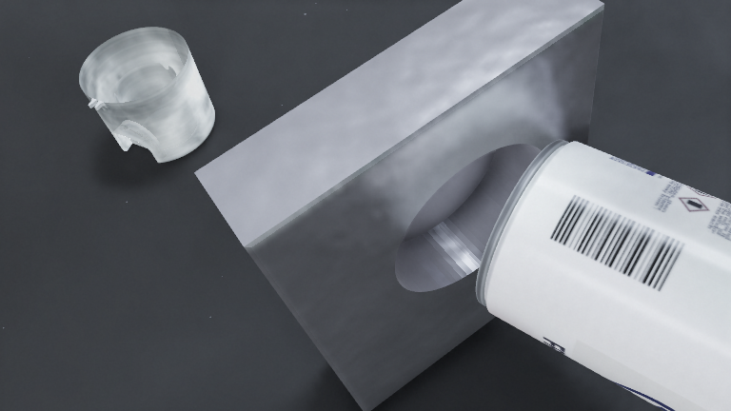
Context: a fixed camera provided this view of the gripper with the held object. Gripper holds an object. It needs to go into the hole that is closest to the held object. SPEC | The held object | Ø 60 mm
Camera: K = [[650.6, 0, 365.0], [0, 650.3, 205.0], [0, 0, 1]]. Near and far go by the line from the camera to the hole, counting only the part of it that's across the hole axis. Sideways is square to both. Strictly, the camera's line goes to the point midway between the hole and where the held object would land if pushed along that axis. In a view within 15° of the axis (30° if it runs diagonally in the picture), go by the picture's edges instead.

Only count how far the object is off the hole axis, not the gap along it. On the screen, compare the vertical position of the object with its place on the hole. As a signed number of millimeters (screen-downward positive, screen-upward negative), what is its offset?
-10.7 mm
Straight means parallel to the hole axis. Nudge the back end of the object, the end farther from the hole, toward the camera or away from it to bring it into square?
Toward the camera
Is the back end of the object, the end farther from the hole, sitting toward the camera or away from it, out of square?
Away from it
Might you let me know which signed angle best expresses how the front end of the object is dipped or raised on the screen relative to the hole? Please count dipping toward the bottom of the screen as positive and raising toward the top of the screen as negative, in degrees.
+18°
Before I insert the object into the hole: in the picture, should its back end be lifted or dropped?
Dropped
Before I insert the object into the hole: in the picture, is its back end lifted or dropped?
Lifted
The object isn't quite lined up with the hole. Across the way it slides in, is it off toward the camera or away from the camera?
away
